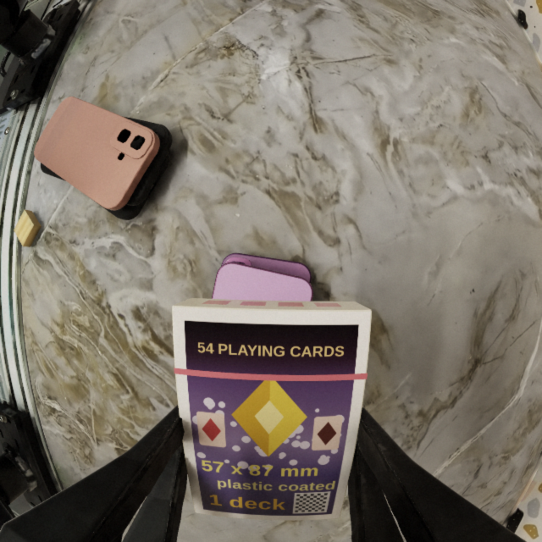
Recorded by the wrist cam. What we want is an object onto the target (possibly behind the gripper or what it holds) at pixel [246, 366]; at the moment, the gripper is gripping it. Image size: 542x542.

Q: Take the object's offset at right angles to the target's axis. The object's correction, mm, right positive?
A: -18 mm
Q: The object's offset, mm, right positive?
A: 18 mm
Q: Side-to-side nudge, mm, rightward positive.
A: -18 mm
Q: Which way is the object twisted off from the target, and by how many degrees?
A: Counterclockwise, 11°
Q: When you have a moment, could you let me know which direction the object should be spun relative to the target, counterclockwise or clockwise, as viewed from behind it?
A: Clockwise
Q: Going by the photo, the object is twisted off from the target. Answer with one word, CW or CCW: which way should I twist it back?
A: CW
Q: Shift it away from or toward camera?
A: Away
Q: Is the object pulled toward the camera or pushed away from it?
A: pulled
